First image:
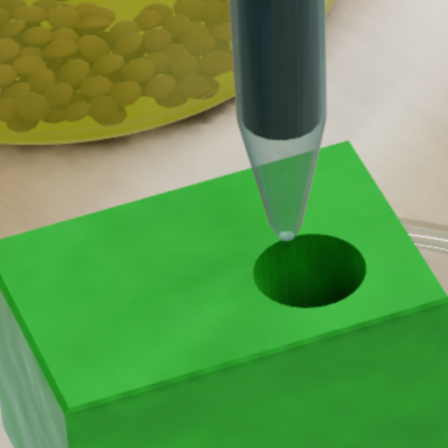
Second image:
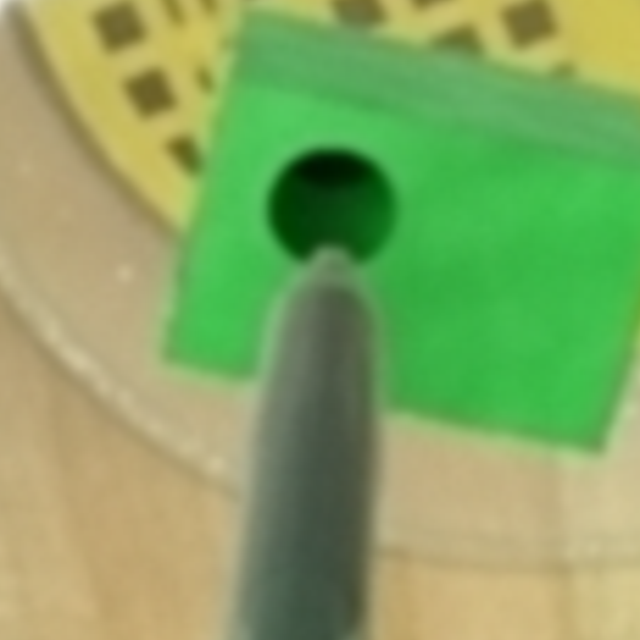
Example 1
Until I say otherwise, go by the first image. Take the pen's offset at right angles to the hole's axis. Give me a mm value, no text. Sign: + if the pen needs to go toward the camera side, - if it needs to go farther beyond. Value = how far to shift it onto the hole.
3.8
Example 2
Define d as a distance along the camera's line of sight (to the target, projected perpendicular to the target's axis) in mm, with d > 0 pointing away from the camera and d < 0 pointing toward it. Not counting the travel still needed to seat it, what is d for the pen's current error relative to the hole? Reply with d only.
3.8
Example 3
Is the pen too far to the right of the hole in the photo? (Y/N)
N
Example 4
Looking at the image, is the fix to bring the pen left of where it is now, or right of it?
The fix is to bring it right.
